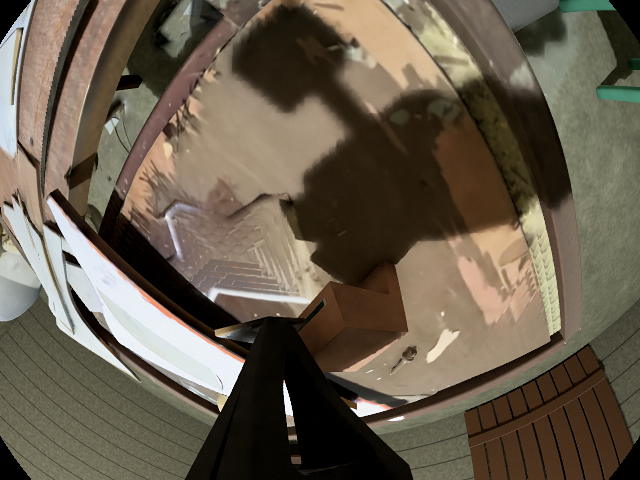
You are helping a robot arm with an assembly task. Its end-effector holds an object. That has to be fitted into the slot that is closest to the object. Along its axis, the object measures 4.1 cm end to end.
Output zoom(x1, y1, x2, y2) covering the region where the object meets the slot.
zoom(200, 220, 400, 420)
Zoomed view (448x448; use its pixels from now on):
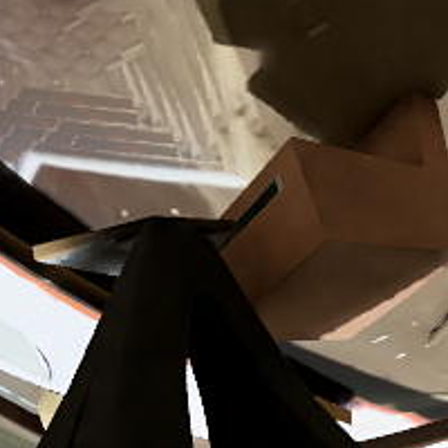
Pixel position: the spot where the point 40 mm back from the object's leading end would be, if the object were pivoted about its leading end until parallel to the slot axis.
(37, 214)
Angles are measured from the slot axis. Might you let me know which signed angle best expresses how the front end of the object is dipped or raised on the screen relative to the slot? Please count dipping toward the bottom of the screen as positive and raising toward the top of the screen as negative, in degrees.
-10.2°
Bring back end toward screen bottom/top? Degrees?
Toward screen top, 10.2°
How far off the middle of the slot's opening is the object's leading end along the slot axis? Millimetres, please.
2.2 mm
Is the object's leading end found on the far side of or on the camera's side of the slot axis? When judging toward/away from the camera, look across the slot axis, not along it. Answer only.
Far side
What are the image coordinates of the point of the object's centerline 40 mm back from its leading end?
(39, 255)
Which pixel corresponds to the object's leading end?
(222, 245)
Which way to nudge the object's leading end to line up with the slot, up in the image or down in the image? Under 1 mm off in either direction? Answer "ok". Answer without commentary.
Up
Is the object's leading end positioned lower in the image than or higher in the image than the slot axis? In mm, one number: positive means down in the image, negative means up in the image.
5.8
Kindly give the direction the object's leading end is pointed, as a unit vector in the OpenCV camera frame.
[0.77, 0.13, 0.63]
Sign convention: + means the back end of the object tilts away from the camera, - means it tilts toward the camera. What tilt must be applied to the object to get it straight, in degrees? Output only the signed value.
+5.1
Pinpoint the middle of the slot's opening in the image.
(243, 221)
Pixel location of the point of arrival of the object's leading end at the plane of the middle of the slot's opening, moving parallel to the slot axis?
(231, 246)
